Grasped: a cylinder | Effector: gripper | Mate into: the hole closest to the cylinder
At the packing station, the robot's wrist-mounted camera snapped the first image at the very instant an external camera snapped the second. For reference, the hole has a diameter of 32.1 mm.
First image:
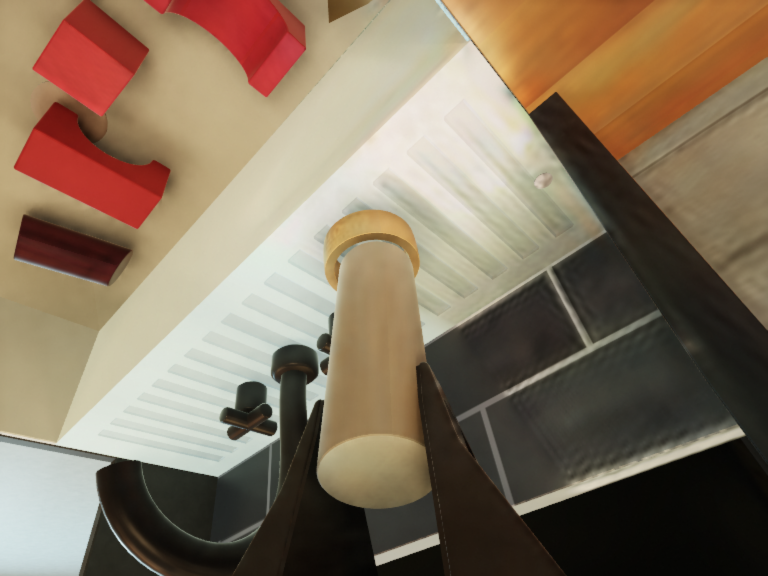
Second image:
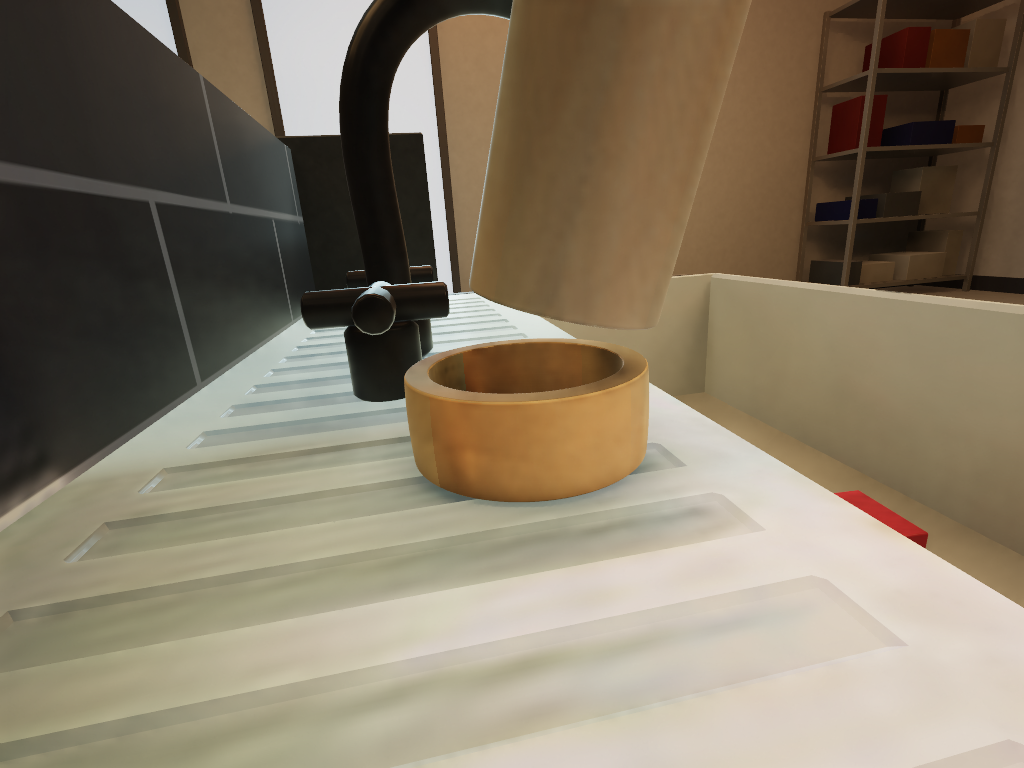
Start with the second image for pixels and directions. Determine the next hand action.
Tilt the cylinder's rear end 14° left, pivoting on its leading end. Move the cylinder 6 mm left and 4 mm away from the camera. Then guide it straight in.
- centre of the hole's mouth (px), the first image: (372, 269)
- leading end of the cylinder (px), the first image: (376, 273)
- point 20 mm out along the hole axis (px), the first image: (378, 305)
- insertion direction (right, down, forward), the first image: [-0.12, -0.73, 0.67]
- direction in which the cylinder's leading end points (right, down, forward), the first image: [-0.02, -0.56, 0.83]
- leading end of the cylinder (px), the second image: (562, 304)
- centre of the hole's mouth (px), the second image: (524, 362)
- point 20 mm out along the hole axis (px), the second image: (517, 240)
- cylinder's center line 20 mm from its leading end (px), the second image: (592, 165)
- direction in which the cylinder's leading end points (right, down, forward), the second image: [-0.18, 0.93, 0.32]
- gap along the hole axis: 10 mm
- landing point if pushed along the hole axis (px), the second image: (564, 367)
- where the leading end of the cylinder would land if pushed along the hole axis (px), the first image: (373, 256)
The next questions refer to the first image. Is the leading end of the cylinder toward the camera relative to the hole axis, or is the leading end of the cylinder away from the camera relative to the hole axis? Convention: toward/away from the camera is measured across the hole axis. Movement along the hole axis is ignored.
toward
